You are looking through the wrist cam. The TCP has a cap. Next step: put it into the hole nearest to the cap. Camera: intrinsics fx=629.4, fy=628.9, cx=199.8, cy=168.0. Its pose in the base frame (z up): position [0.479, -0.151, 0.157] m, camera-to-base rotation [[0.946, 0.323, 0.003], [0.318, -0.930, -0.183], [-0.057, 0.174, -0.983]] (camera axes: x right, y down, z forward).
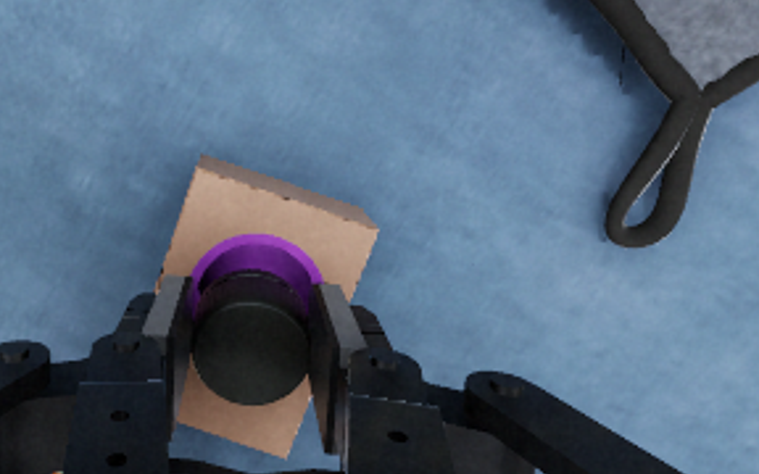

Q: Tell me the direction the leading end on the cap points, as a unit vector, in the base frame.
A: [-0.03, 0.08, -1.00]

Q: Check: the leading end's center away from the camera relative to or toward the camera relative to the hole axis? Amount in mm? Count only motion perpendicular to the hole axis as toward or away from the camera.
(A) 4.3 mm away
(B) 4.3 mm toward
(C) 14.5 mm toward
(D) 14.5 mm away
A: A

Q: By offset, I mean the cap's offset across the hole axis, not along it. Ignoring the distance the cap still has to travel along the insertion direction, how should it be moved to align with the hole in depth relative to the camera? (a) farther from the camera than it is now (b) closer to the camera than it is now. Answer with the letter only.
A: b

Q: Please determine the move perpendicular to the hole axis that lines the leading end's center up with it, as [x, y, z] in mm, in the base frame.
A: [-0.1, 4.7, 0.0]

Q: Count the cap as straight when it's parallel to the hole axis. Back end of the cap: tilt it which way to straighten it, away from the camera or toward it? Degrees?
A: Toward the camera, 5°

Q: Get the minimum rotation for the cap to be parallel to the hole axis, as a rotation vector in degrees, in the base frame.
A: [-5, -2, 0]
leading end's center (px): (250,319)
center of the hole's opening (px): (255,301)
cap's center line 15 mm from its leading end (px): (251,350)
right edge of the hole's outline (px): (316,297)
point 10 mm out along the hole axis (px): (257,316)
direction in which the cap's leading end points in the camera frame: [0.06, -0.26, 0.97]
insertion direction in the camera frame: [0.06, -0.17, 0.98]
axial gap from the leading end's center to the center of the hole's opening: 1.9 mm
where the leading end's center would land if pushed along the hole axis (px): (250,316)
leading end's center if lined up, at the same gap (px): (256,303)
